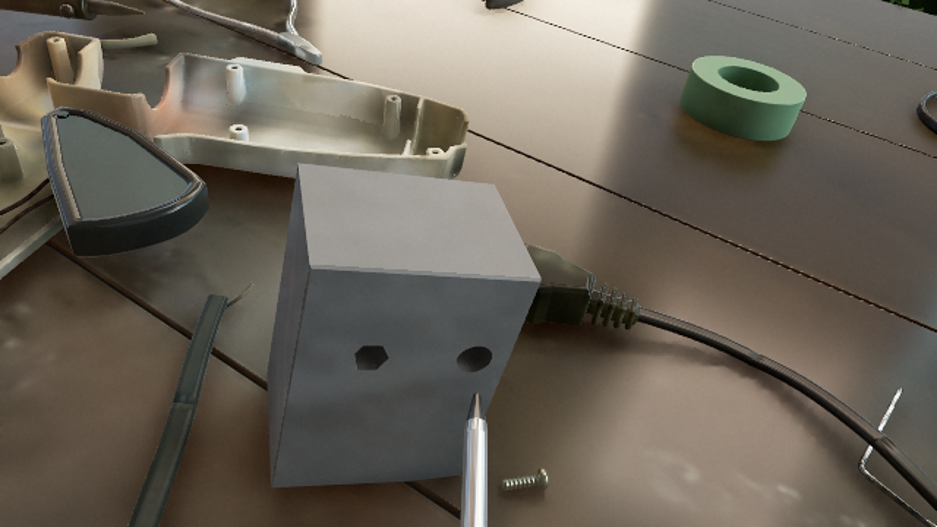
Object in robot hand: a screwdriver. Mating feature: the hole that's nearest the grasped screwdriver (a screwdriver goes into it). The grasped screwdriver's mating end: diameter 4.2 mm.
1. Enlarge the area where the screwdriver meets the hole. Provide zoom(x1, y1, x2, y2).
zoom(400, 287, 640, 527)
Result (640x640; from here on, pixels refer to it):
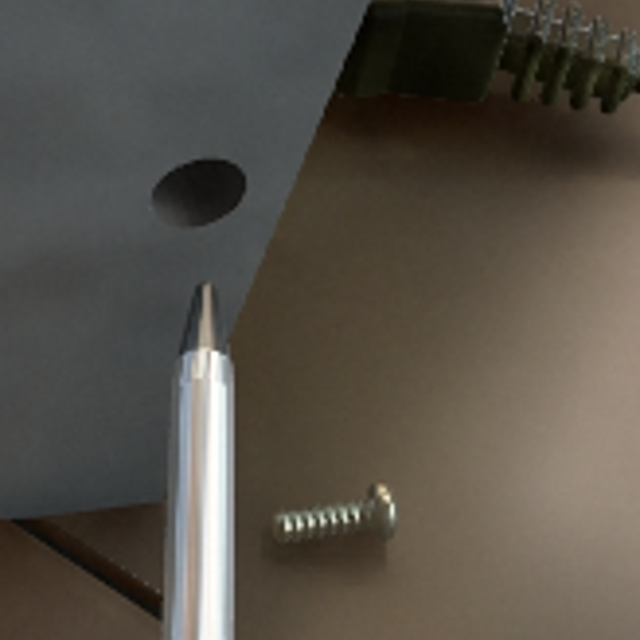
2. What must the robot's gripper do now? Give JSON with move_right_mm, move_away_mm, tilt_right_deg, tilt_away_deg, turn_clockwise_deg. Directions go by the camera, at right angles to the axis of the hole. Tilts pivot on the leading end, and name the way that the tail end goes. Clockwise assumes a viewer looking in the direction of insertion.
{"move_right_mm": 1.6, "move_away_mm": -4.8, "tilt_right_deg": 15, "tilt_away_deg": 4, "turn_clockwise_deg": 0}
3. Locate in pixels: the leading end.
(205, 287)
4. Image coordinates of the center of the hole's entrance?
(198, 193)
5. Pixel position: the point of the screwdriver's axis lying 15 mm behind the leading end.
(202, 469)
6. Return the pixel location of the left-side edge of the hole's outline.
(151, 209)
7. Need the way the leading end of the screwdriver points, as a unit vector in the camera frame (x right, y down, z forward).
[0.02, -0.63, 0.78]
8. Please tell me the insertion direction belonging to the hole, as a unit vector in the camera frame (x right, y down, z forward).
[-0.24, -0.62, 0.75]
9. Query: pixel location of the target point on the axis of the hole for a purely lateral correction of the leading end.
(213, 237)
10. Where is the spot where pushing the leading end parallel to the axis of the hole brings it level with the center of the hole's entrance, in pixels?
(190, 242)
